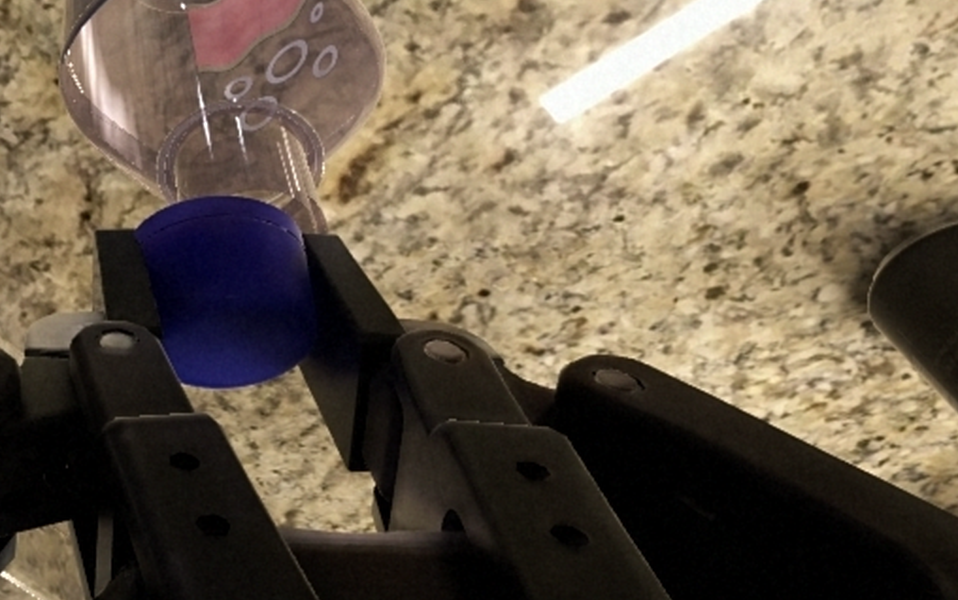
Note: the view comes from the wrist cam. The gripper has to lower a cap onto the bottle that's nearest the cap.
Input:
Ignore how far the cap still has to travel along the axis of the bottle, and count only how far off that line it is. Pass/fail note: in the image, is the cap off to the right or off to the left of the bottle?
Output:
Off to the left

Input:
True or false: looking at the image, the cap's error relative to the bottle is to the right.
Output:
False

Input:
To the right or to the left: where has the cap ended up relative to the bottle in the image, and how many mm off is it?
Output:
To the left, 7.4 mm

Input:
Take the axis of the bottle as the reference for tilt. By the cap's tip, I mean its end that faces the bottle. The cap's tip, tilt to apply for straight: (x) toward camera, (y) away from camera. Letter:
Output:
y

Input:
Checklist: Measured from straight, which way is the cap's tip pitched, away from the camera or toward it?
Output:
The tip is pitched 13° toward the camera.

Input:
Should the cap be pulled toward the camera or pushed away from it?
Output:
pushed

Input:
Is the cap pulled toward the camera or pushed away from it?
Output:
pulled

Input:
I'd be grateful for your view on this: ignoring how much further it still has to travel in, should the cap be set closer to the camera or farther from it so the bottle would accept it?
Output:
farther
